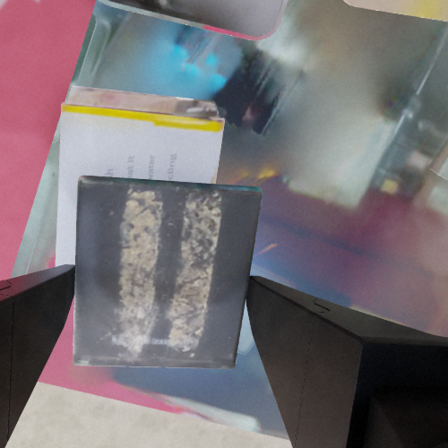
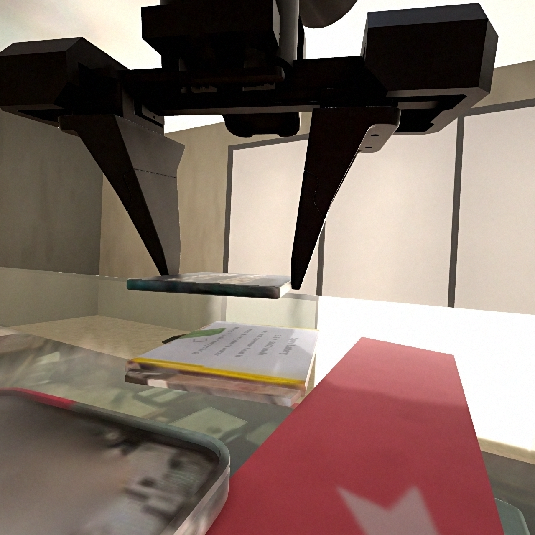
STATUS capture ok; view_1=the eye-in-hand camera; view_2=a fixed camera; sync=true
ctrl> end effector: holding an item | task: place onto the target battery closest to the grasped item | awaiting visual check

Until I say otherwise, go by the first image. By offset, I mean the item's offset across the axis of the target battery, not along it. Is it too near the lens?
No
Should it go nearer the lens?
Yes
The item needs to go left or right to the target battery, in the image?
Left
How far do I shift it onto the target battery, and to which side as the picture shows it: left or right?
12.3 mm to the left
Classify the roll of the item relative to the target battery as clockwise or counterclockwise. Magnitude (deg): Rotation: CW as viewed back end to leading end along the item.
Counterclockwise, 1 degree
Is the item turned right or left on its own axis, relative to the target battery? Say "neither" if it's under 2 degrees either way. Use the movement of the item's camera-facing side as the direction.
neither
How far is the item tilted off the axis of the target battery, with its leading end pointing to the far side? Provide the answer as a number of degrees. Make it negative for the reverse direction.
1
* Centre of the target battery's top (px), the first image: (134, 211)
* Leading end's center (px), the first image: (163, 275)
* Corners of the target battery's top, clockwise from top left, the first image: (58, 103), (226, 119), (198, 301), (53, 292)
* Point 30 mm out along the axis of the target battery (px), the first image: (128, 259)
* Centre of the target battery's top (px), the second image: (246, 341)
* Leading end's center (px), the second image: (230, 286)
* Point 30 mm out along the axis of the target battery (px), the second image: (249, 273)
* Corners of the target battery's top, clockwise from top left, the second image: (123, 361), (216, 319), (321, 329), (308, 384)
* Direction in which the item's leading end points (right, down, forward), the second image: [-0.04, 1.00, 0.03]
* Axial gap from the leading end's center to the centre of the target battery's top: 22.8 mm
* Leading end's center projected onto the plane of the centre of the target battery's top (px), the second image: (227, 333)
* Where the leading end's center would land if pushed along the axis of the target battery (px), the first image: (163, 237)
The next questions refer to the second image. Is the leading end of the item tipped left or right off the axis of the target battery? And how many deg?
Right, 1 degree
